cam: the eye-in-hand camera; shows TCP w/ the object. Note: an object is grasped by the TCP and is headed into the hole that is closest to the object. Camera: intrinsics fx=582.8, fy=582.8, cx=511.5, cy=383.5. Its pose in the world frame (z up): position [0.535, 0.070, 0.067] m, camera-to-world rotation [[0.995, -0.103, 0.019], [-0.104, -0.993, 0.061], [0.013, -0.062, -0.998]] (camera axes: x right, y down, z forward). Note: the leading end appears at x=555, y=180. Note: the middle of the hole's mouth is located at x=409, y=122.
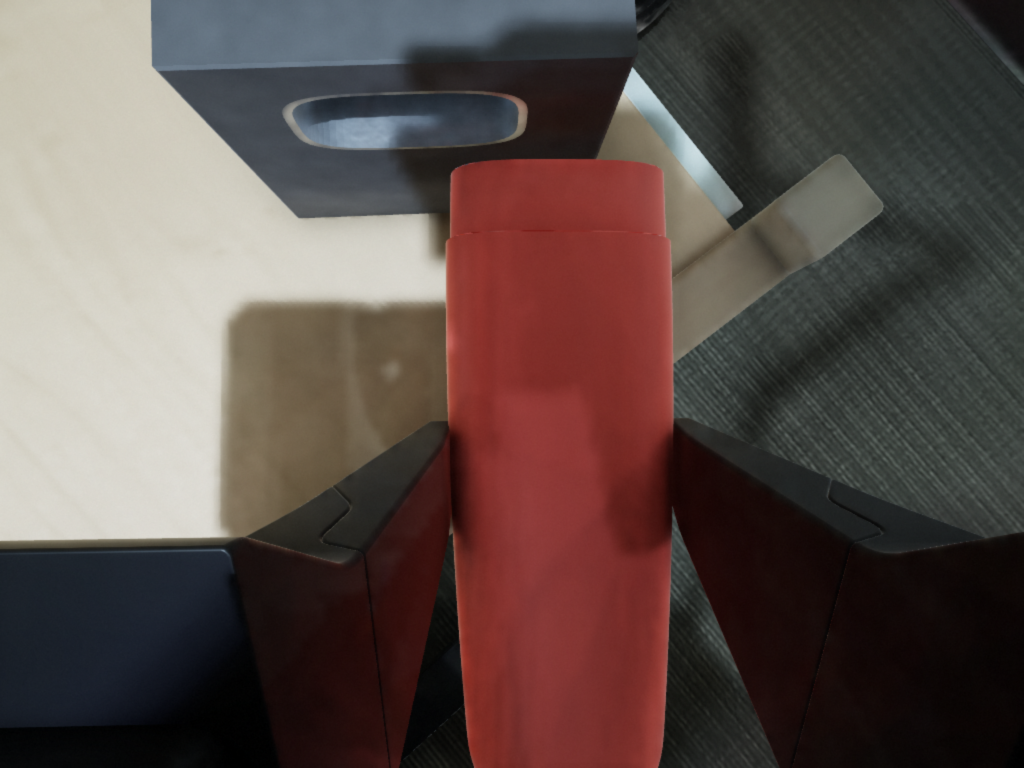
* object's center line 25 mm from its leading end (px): x=557, y=306
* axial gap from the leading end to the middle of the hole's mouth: 13 mm
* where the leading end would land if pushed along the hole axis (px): x=552, y=115
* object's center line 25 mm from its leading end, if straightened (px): x=563, y=306
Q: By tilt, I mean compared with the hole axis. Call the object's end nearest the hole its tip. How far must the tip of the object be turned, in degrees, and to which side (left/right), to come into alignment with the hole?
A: 3 degrees, left
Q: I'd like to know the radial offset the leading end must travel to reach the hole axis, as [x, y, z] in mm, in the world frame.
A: [-28.1, 1.5, -0.6]
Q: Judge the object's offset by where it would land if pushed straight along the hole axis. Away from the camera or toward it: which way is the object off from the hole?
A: toward
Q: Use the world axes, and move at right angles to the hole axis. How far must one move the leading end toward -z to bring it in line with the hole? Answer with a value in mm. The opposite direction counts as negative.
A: 1
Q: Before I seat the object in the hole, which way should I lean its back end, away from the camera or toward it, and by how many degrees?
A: Away from the camera, by 2 degrees.
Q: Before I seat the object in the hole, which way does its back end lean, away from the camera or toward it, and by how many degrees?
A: Toward the camera, by 2 degrees.
